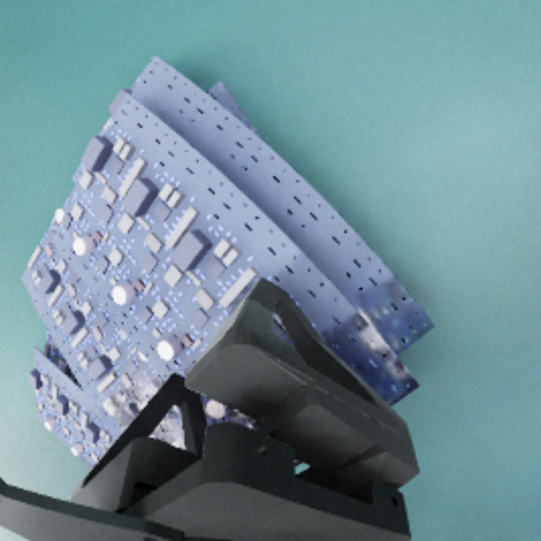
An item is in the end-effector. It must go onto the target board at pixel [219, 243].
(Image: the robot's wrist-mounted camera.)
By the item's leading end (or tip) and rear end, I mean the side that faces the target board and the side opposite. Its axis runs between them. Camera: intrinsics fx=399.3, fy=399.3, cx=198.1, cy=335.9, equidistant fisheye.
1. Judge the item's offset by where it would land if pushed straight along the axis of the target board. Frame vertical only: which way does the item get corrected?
Toward the top
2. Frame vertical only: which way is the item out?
Toward the bottom
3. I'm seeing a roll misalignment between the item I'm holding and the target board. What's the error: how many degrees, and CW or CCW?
2° CCW
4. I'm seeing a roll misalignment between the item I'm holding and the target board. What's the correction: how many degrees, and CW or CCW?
2° CW
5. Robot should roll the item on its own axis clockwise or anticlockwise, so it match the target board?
clockwise
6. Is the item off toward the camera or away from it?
away
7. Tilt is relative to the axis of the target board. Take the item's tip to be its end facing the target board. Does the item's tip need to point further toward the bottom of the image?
No
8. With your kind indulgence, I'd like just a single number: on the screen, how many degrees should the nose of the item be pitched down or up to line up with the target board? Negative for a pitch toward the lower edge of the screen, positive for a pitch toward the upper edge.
+2°
